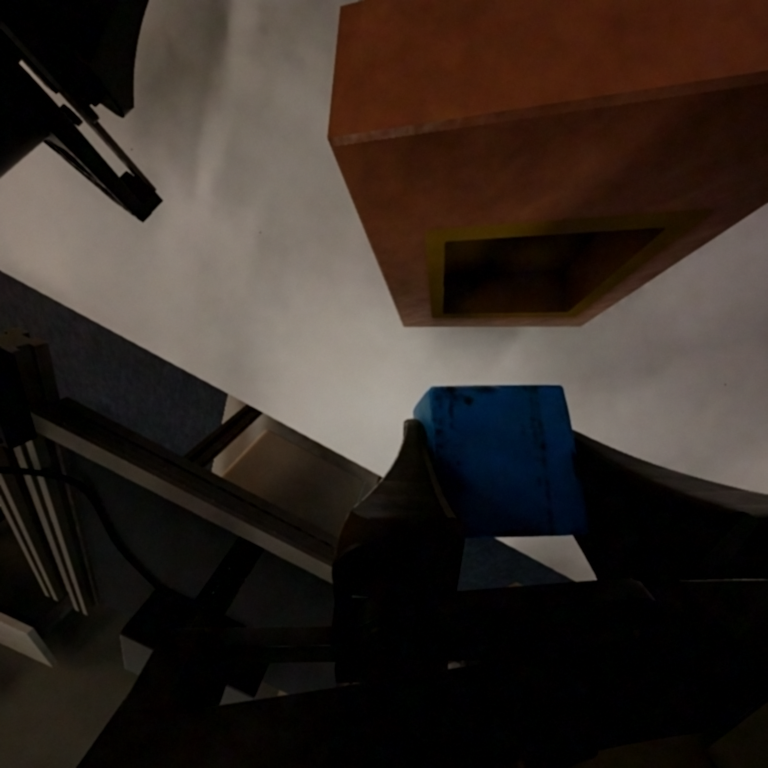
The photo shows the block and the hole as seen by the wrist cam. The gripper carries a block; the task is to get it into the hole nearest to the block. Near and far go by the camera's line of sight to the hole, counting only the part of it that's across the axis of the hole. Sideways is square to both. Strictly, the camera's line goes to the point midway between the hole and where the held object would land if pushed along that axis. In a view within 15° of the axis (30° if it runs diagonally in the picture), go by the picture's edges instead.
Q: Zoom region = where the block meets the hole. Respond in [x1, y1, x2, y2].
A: [310, 190, 750, 630]
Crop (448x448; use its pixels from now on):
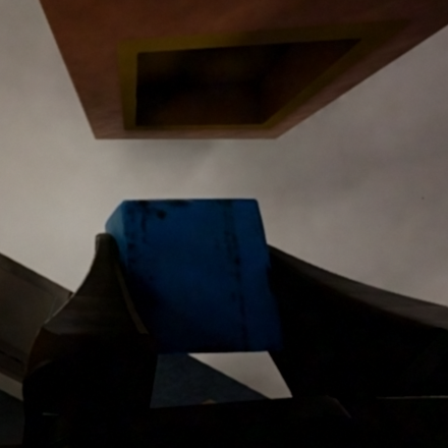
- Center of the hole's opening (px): (212, 96)
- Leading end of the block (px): (167, 212)
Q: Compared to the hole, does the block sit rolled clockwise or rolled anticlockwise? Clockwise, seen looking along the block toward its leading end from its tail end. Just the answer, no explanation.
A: Clockwise
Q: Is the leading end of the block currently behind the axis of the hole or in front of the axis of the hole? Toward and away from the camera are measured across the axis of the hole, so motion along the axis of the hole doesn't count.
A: Behind
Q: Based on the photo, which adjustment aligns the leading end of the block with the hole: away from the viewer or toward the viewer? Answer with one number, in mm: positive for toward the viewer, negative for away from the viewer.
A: +25.9
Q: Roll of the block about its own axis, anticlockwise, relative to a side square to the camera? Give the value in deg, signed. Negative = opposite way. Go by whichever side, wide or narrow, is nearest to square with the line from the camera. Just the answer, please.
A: -20
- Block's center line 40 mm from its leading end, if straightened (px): (164, 306)
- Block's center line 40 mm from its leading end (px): (177, 309)
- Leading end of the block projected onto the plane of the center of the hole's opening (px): (169, 126)
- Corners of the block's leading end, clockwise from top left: (121, 198), (259, 196), (197, 220), (104, 222)
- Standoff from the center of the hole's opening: 39.2 mm
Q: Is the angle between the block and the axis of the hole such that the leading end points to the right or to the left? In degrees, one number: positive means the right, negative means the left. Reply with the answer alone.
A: -7
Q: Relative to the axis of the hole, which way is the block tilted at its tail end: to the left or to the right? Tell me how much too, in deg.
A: Right, 7 deg
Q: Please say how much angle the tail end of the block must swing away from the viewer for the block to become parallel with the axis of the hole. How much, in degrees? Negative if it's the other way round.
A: +6
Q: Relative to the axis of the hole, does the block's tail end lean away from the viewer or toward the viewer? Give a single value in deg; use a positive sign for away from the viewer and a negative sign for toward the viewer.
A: -6
